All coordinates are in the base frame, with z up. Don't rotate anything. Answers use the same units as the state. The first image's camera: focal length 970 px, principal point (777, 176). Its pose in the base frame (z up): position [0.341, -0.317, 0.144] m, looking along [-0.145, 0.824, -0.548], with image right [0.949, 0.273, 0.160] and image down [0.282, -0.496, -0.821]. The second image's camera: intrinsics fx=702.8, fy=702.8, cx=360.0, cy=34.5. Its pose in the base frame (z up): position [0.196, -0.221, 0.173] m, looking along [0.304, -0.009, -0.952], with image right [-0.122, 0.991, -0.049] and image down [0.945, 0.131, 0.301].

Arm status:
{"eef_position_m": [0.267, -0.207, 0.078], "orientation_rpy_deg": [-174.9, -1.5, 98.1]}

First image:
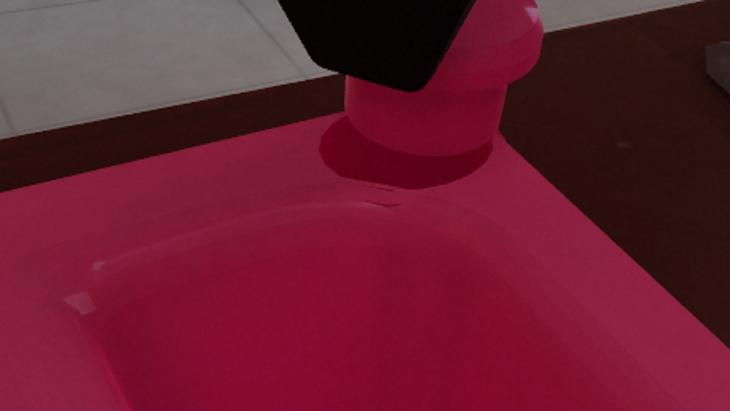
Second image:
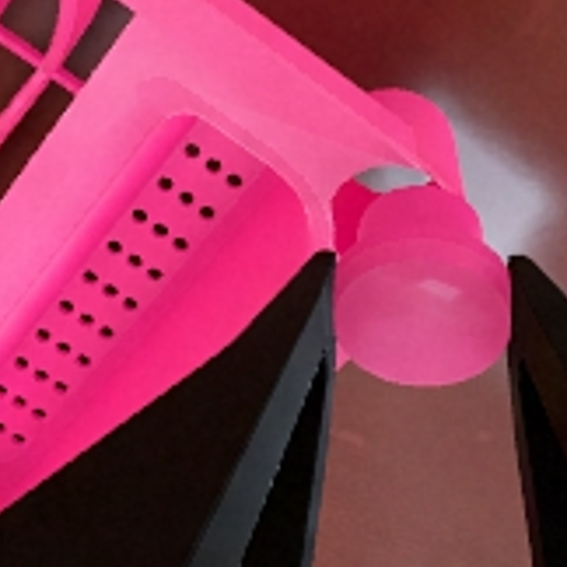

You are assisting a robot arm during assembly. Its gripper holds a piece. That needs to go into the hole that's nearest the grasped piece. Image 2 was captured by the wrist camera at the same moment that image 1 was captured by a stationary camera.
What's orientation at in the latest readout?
[-174.9, -1.5, 98.1]
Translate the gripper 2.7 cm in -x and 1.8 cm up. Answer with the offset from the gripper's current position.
[-0.027, 0.000, 0.018]
